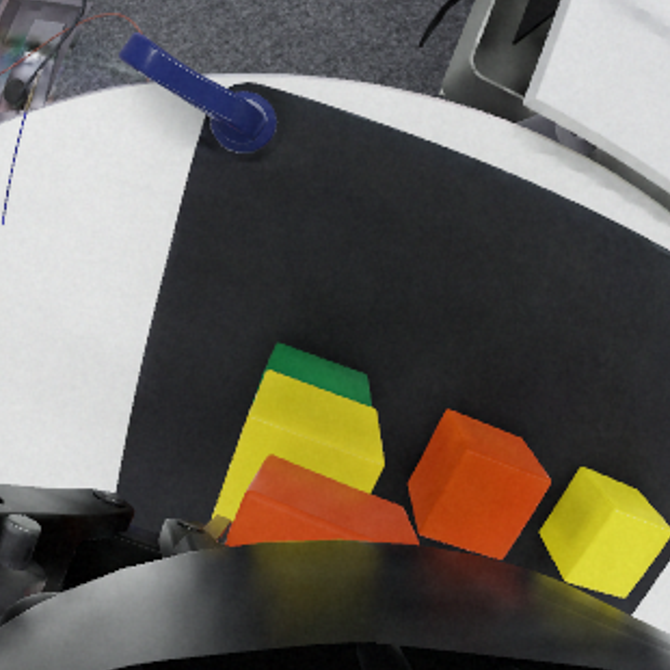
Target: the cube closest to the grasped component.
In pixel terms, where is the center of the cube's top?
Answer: (293, 498)
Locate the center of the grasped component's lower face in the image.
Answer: (309, 544)
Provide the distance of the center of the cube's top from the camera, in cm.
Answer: 19.3 cm
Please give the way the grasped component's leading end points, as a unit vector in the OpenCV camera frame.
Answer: [0.06, -0.03, 1.00]
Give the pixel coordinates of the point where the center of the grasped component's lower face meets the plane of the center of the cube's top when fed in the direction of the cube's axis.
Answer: (310, 525)
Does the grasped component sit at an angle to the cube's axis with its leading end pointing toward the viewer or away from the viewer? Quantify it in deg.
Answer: away, 15°
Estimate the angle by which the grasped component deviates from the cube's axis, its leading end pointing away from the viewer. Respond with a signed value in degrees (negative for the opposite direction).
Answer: 15
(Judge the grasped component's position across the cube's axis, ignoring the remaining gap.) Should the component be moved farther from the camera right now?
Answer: No
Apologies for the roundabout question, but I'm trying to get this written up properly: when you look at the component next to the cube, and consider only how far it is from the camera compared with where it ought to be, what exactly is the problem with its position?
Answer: It's too far from the camera
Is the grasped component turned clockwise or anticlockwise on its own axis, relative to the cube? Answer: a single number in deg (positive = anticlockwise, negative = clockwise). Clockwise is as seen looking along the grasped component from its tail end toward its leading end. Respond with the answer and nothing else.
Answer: -1
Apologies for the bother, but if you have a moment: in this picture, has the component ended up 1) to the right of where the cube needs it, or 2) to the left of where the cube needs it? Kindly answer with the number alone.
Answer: 1
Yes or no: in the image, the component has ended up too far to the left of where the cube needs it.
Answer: No
